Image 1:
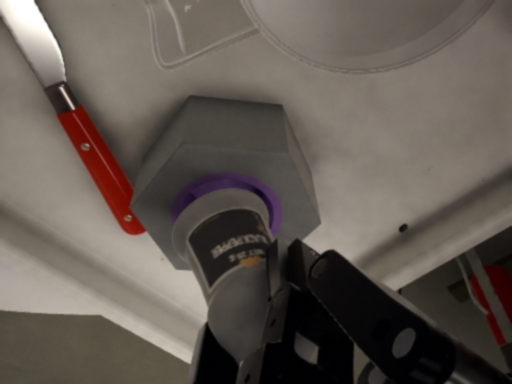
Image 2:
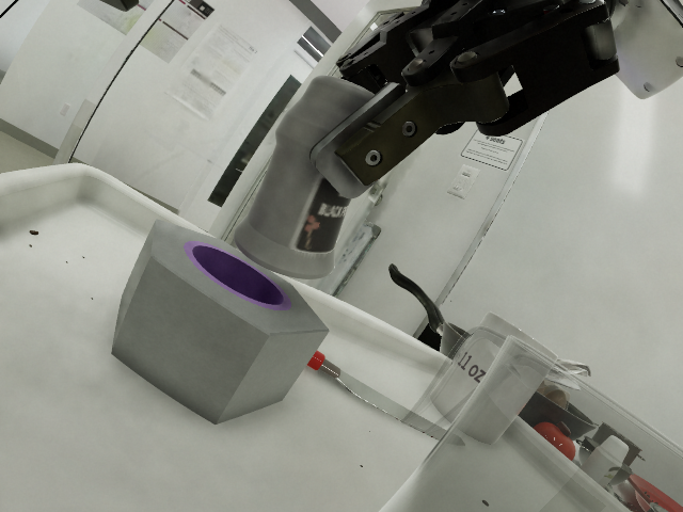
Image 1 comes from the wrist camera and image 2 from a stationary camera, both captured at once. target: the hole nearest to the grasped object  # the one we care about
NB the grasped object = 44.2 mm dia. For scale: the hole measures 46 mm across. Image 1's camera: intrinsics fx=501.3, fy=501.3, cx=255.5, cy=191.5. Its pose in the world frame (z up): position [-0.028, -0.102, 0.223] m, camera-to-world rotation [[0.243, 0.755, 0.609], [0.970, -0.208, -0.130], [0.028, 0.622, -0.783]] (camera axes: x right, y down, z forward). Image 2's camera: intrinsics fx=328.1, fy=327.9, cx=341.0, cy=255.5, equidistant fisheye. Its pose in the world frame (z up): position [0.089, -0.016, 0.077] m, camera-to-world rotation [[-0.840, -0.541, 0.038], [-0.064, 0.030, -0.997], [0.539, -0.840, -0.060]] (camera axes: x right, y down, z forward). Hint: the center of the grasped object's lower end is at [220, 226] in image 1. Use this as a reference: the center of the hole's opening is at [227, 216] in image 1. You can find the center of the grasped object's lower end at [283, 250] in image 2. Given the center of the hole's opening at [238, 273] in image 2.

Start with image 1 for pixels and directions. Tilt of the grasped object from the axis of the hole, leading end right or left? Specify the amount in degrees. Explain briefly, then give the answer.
Leading end at [220, 226]
50 mm back along its center line: [261, 315]
If it were straight, that would be at [216, 318]
The difference has a component of 44.5 px right
At about 2.7 px/mm, that's 44.5 / 2.7 = 16.5 mm
Its tail end leans asin(16.5 / 50) = 19° that way, so its leading end points left
Final answer: left, 19°
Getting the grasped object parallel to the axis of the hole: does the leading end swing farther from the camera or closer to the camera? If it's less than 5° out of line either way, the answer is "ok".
ok
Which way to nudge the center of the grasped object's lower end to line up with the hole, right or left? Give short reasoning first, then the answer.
Leading end at [220, 226], hole at [227, 216]
Gap along the axis ≈ 19.8 mm
Pushed straight in, it lands at [221, 198]
Its miss has a component of 6.1 px left
Scale that way ≈ 2.08 px/mm
Offset = 6.1 / 2.08 = 2.9 mm
Final answer: right
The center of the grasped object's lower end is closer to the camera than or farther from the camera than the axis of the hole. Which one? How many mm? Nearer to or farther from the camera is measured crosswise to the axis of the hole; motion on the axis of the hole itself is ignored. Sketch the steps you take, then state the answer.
Image 1: leading end at [220, 226], hole at [227, 216]
Image 2: leading end at [283, 250], hole at [238, 273]
Let g be the gap along the axis, d the offset away from image 1's camera, and s the offset to the right in image 1
s ≈ -3.0 mm
In image 1 it looks 4.4 mm out along the axis: 0.66 g + 0.75 d + 0.01 s = 4.4
In image 2 it looks 18.0 mm out along the axis: 0.96 g + 0.15 d - 0.22 s = 18.0
Solving: g = 19.9 mm, d = -11.6 mm
Final answer: closer, 11.6 mm
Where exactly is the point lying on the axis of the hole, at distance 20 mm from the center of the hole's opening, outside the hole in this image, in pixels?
[226, 245]
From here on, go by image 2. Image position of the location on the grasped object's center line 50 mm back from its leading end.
[328, 136]
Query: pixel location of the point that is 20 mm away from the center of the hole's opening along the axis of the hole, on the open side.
[261, 234]
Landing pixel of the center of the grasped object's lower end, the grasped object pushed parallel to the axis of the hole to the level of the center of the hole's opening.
[260, 289]
